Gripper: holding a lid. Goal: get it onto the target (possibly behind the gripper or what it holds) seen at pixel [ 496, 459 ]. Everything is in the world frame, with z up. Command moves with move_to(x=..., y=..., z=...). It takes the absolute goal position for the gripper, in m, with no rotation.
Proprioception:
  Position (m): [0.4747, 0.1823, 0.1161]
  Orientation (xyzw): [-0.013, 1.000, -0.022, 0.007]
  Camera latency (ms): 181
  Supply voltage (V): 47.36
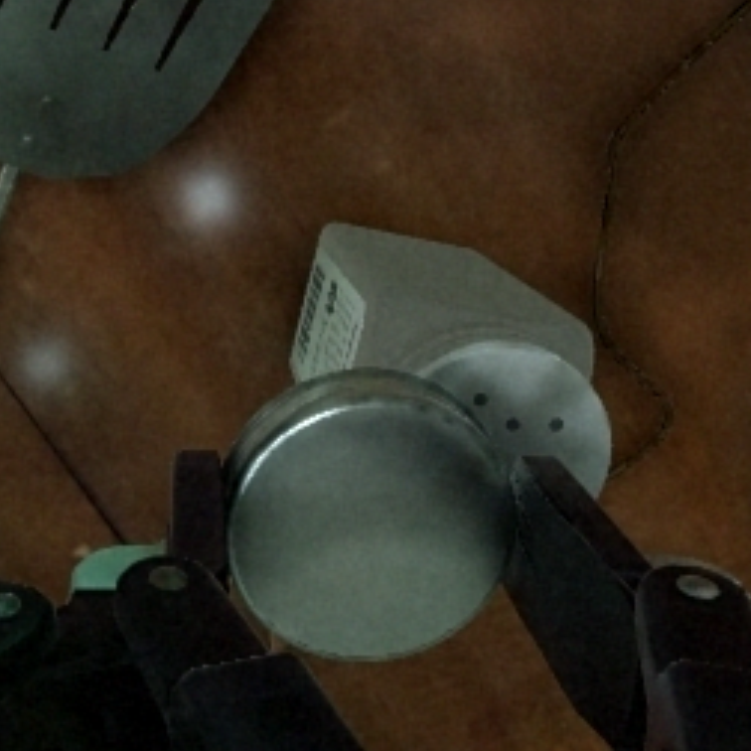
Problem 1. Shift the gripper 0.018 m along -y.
move_to(x=0.4747, y=0.1643, z=0.1161)
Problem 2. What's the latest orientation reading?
[-0.013, 1.000, -0.022, 0.007]
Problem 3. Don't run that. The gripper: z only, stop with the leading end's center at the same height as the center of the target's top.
move_to(x=0.4747, y=0.1823, z=0.1015)
